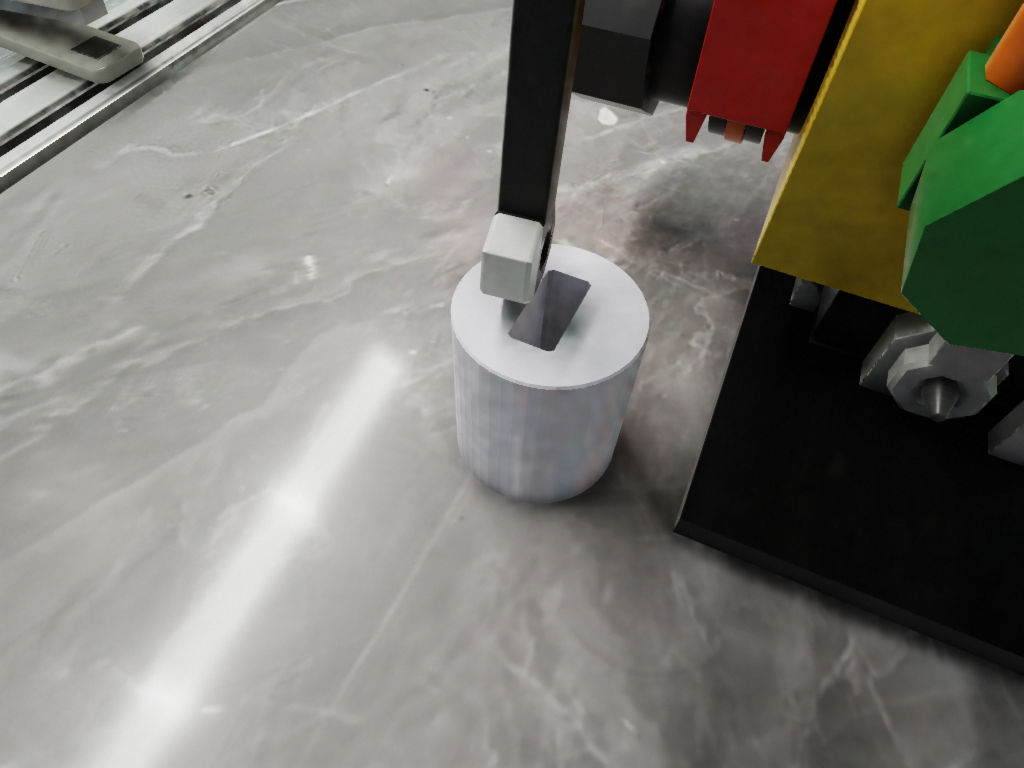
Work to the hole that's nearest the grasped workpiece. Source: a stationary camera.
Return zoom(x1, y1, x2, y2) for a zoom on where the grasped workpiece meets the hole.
zoom(280, 0, 720, 440)
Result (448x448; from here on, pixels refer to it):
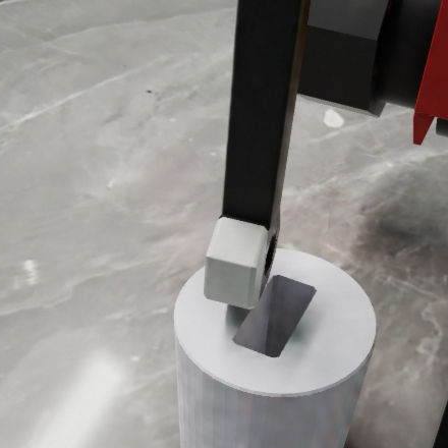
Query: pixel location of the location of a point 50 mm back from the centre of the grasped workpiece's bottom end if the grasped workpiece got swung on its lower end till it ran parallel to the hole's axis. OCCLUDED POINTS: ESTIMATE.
(253, 52)
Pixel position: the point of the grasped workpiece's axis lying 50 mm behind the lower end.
(267, 40)
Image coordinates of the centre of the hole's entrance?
(276, 314)
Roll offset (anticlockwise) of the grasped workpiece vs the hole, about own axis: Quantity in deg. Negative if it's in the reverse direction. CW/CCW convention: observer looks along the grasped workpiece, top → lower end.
9
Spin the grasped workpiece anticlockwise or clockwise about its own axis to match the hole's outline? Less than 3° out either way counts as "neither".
Clockwise
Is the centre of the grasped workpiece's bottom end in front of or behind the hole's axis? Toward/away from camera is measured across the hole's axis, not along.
Behind
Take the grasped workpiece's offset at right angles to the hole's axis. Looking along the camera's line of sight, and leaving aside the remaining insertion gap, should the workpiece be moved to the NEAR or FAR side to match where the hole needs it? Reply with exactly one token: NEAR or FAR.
NEAR
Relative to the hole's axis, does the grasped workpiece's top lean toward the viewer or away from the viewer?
Away
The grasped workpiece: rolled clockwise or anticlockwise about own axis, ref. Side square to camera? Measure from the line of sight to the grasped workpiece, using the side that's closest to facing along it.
Clockwise
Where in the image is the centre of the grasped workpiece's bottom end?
(240, 289)
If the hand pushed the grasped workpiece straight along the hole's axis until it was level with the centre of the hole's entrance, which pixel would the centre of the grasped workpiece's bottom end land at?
(239, 303)
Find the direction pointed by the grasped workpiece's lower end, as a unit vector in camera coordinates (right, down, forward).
[-0.08, 0.68, 0.73]
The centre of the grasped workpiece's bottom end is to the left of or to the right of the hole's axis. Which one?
Left
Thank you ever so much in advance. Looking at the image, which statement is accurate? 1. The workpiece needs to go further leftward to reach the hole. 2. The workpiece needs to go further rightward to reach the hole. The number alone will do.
2
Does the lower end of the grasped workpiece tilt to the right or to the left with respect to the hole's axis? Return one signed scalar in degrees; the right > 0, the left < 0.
-2
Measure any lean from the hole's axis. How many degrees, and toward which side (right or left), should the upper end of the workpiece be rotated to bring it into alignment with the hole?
2° to the left
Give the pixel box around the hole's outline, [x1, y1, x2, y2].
[230, 273, 318, 359]
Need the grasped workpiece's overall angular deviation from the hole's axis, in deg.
6°
